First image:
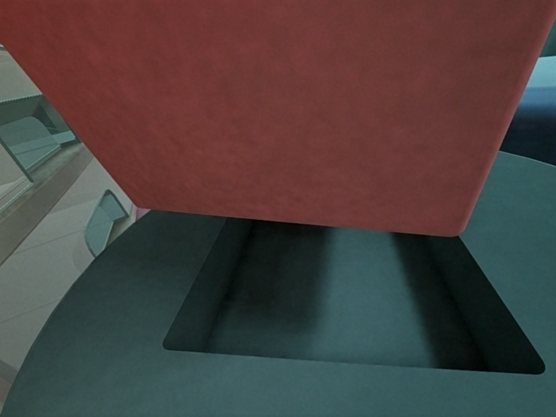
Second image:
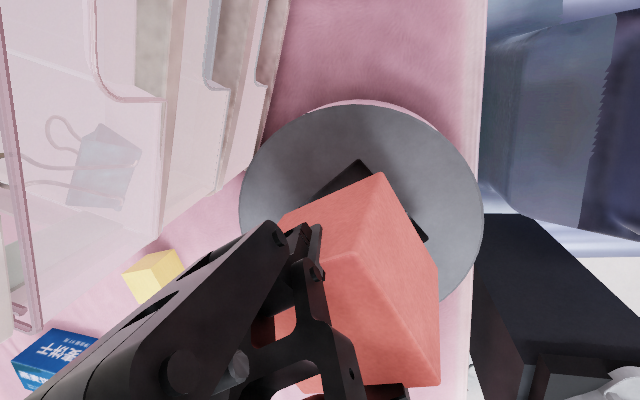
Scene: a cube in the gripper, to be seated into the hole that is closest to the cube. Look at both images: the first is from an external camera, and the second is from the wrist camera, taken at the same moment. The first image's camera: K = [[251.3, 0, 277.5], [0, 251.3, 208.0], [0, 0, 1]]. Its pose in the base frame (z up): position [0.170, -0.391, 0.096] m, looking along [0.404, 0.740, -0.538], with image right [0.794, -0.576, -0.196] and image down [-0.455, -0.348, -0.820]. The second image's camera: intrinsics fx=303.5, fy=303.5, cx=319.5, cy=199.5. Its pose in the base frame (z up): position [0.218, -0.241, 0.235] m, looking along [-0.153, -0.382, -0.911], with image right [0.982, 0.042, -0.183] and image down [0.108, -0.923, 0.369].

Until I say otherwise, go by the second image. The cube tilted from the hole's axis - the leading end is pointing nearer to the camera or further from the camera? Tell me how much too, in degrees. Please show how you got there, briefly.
Leading end at (357,240)
50 mm back along its center line: (336,302)
If it were straight, that would be at (349,294)
The difference has a component of 11.3 px further from the camera
At about 1.73 px/mm, that's 11.3 / 1.73 = 6.5 mm
Its tail end leans asin(6.5 / 50) = 7° that way, so its leading end points nearer to the camera
So: Nearer, 7°

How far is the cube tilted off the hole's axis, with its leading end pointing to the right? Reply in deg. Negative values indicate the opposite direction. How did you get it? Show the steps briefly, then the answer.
Leading end at (357,240)
50 mm back along its center line: (336,302)
If it were straight, that would be at (349,294)
The difference has a component of 11.9 px to the left
At about 2.18 px/mm, that's 11.9 / 2.18 = 5.5 mm
Its tail end leans asin(5.5 / 50) = 6° that way, so its leading end points to the right
So: 6

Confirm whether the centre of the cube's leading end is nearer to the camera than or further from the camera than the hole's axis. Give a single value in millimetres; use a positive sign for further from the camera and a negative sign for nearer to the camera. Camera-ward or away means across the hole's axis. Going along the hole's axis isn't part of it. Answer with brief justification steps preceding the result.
The second image: leading end at (357,240), hole at (352,230)
The first image: leading end at (300,134), hole at (321,235)
Let g be the gap along the axis, d the offset away from the second image's camera, and s the offset to the right in the second image
s ≈ 4.4 mm
In the second image it looks 5.3 mm out along the axis: 0.47 g + 0.88 d - 0.02 s = 5.3
In the first image it looks 29.8 mm out along the axis: 0.76 g - 0.53 d + 0.38 s = 29.8
Solving: g = 30.1 mm, d = -9.9 mm
So: -9.9

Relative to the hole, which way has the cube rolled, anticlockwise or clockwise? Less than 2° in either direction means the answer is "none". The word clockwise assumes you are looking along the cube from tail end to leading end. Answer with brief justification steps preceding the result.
Across its leading end, its midline runs from (327,194) to (384,282)
Matched to the hole, that would run from (318,199) to (393,279)
So it's rolled about 11° clockwise
So: Clockwise
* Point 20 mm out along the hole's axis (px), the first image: (313,180)
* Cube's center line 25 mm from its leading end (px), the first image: (282,33)
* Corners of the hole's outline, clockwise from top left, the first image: (242,188), (414,169), (552,375), (157,352)
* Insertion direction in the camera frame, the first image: [0.20, 0.82, 0.54]
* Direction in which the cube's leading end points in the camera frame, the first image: [0.21, 0.71, 0.67]
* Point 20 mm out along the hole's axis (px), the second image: (349,244)
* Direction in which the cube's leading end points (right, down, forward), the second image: [0.30, -0.47, 0.83]
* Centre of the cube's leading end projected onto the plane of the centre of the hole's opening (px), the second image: (360,219)
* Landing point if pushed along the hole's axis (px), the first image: (312,217)

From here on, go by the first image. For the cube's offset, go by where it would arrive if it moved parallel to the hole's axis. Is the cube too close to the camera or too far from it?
Too far

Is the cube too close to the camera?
No.
